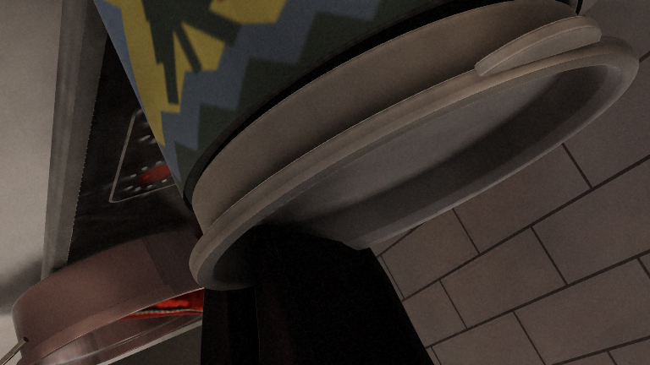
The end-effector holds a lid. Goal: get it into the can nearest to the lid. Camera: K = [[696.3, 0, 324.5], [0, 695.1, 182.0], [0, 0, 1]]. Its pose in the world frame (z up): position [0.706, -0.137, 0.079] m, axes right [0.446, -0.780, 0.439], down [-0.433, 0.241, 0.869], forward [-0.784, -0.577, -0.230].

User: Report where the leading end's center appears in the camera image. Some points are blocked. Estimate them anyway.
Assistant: [385, 128]

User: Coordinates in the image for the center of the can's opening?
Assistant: [384, 116]

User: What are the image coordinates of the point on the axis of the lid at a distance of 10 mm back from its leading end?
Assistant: [416, 190]

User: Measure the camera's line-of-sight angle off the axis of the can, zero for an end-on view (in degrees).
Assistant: 74 degrees

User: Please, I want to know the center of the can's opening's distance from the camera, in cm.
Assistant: 10.3 cm

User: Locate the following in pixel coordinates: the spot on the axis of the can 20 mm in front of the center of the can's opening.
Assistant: [449, 236]

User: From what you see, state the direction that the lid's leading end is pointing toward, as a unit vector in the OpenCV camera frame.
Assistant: [-0.42, -0.88, 0.25]

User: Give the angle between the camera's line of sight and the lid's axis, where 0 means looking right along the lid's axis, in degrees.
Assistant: 74 degrees

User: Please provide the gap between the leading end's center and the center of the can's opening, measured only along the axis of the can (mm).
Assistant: 3 mm

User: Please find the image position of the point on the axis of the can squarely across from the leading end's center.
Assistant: [392, 131]

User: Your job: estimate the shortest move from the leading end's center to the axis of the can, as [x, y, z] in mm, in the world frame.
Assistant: [-2.0, -2.9, 0.0]

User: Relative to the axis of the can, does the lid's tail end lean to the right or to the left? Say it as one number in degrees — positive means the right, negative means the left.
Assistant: -1

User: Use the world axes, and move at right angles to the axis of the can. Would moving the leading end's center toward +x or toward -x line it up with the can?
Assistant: -x

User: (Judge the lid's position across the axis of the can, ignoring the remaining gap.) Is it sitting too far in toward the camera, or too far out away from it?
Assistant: Too far in toward the camera

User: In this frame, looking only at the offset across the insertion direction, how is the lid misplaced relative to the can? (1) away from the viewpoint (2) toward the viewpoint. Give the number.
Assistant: 2

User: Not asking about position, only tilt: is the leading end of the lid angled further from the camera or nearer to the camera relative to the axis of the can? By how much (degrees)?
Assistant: further, 1 degree

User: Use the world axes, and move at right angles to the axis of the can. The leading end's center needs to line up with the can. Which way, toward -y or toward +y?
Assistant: -y

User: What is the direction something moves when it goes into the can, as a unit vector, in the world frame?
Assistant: [0.00, 0.00, -1.00]

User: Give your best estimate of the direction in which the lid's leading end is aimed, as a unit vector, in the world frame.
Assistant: [0.00, -0.03, -1.00]

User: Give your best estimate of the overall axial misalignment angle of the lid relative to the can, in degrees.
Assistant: 2 degrees
